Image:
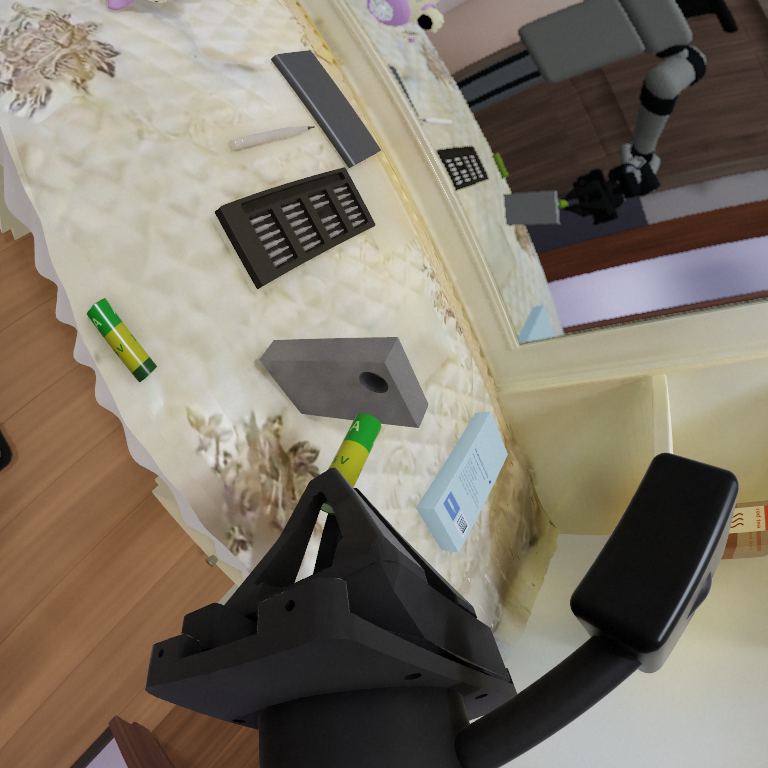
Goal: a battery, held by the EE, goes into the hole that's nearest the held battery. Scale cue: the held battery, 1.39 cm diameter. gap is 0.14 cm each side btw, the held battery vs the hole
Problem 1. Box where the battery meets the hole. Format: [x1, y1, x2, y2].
[290, 330, 460, 500]
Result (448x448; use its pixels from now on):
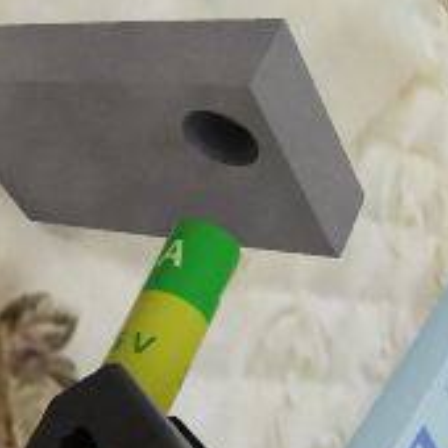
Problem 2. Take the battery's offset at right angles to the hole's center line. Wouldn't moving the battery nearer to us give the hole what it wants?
No
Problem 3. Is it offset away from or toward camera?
Toward
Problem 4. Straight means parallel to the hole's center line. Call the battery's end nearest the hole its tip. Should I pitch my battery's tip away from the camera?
No.
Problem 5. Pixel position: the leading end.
[209, 239]
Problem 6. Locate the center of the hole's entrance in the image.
[220, 139]
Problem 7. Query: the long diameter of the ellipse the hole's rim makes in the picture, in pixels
84 px
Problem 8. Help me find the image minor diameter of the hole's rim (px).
45 px
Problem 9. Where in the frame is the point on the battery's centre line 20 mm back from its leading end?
[167, 323]
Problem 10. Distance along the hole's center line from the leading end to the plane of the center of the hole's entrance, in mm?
23 mm
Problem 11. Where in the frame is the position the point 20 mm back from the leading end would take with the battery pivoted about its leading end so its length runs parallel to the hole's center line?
[165, 327]
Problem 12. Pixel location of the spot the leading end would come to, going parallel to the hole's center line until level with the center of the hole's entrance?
[253, 148]
